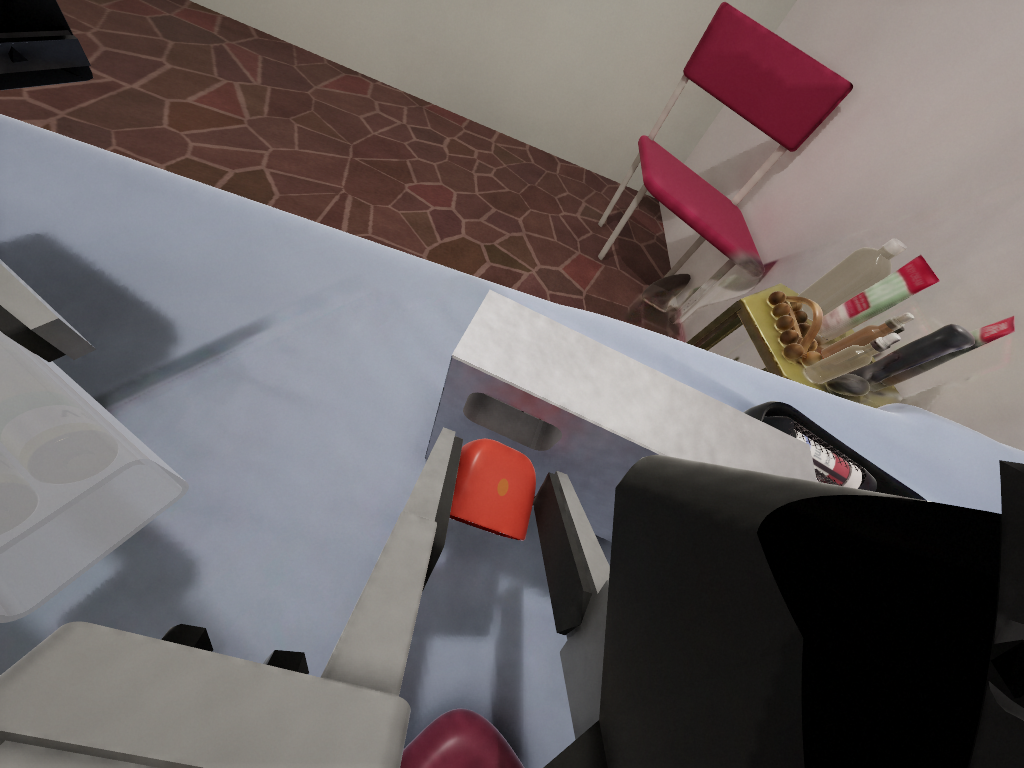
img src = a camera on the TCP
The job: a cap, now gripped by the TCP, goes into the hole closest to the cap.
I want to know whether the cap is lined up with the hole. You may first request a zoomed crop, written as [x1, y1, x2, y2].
[400, 330, 630, 560]
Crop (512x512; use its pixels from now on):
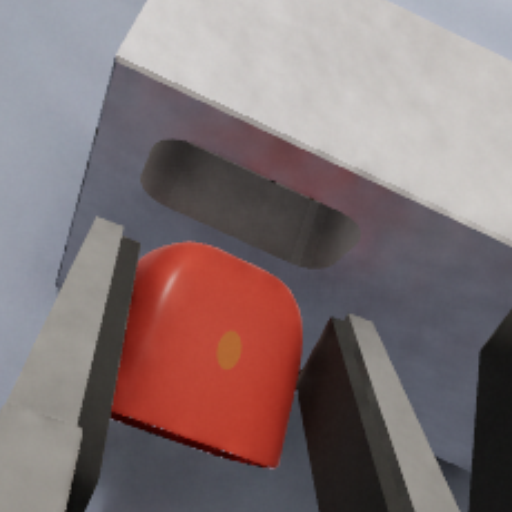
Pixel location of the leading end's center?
(227, 261)
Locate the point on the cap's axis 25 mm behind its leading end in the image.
(175, 433)
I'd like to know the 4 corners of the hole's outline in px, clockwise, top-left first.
(159, 128), (374, 227), (319, 276), (134, 191)
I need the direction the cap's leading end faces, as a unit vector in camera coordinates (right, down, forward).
[0.27, -0.85, 0.44]
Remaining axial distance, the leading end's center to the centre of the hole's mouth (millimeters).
7.2 mm
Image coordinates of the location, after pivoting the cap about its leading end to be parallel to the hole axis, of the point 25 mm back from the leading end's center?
(165, 425)
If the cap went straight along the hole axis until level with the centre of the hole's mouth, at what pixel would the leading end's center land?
(242, 221)
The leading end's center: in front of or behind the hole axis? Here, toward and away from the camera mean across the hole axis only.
behind
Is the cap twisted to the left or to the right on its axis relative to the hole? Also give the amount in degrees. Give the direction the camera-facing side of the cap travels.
right, 18°
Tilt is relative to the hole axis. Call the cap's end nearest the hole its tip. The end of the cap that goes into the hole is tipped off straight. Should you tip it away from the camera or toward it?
away
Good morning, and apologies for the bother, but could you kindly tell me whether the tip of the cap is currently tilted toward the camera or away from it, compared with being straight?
Toward
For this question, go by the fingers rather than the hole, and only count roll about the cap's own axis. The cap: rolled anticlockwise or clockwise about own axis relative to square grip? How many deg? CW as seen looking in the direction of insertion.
clockwise, 14°
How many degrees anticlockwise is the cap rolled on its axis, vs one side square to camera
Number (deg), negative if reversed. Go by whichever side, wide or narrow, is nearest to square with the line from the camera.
-27
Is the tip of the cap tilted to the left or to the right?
The tip is tilted to the left.
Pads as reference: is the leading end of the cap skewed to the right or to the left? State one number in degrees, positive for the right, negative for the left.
0
